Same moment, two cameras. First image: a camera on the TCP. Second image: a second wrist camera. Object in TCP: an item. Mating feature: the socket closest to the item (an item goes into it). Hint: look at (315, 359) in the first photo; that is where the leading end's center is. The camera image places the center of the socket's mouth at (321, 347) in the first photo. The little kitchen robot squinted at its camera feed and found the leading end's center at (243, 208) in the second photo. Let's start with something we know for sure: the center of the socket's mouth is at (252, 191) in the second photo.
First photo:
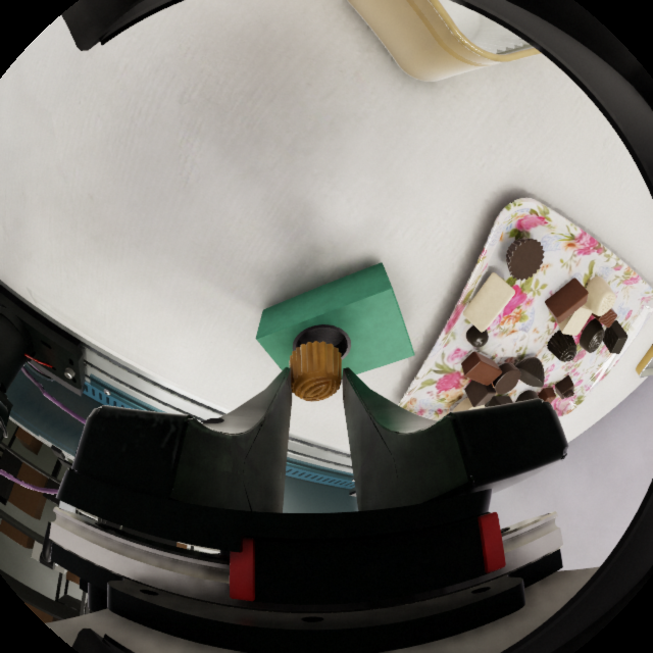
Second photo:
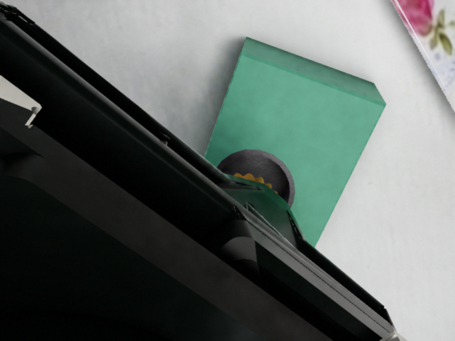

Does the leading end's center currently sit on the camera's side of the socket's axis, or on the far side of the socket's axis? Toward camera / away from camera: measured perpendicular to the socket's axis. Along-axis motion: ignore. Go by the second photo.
far side
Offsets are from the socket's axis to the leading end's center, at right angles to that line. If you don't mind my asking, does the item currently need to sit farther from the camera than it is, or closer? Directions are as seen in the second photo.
closer
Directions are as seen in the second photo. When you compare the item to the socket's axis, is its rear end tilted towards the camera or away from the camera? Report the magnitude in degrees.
1 degree towards
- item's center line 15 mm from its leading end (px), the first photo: (315, 380)
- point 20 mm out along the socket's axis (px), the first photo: (321, 373)
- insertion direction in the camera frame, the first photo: [-0.02, -0.63, 0.77]
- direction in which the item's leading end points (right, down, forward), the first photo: [-0.04, -0.64, 0.77]
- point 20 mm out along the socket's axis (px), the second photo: (249, 216)
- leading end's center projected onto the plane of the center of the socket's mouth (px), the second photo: (245, 196)
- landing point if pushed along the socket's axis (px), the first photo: (315, 347)
